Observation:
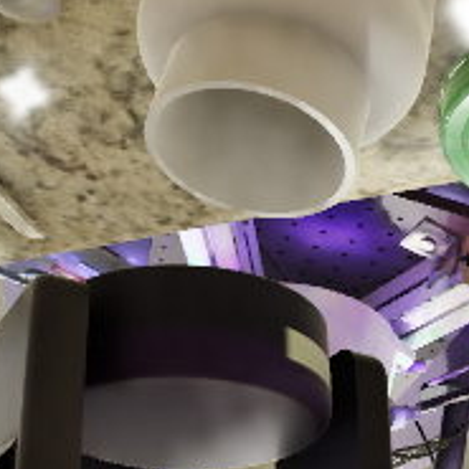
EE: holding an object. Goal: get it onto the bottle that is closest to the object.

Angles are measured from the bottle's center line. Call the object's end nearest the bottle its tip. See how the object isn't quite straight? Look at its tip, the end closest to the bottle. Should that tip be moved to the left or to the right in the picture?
Right
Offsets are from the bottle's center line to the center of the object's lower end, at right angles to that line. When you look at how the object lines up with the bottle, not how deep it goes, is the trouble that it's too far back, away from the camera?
Yes
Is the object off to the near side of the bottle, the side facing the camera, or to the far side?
far
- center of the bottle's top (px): (248, 155)
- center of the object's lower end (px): (184, 333)
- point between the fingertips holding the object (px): (195, 339)
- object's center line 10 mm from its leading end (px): (183, 400)
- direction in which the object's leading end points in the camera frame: [-0.04, -0.84, 0.55]
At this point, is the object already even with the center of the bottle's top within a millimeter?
no
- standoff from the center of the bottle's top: 31.4 mm
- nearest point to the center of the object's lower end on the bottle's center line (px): (197, 332)
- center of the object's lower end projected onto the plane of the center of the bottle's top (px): (235, 158)
